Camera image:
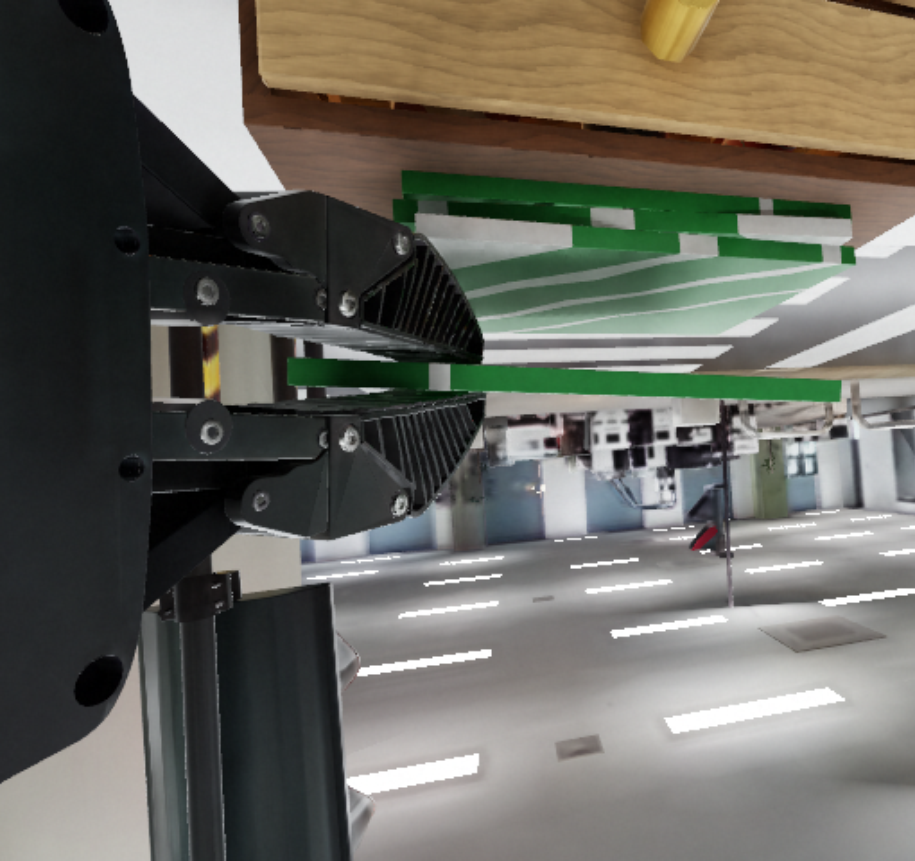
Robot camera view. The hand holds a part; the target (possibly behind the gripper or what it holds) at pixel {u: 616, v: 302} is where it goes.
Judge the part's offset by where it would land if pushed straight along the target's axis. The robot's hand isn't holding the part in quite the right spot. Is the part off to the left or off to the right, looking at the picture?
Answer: It's off to the left.
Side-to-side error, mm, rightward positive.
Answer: -17.3 mm
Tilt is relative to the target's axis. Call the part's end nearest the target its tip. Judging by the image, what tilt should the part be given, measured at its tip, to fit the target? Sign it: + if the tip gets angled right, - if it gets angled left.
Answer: -5°
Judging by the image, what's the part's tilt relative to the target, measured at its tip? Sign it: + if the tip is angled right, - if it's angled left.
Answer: 5°
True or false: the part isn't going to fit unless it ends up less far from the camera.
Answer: False
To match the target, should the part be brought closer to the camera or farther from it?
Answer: Farther
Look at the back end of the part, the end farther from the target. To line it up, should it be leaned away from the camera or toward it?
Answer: Toward it
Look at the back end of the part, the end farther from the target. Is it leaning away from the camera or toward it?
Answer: Away
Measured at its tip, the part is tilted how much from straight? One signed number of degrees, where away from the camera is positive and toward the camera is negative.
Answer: -7°
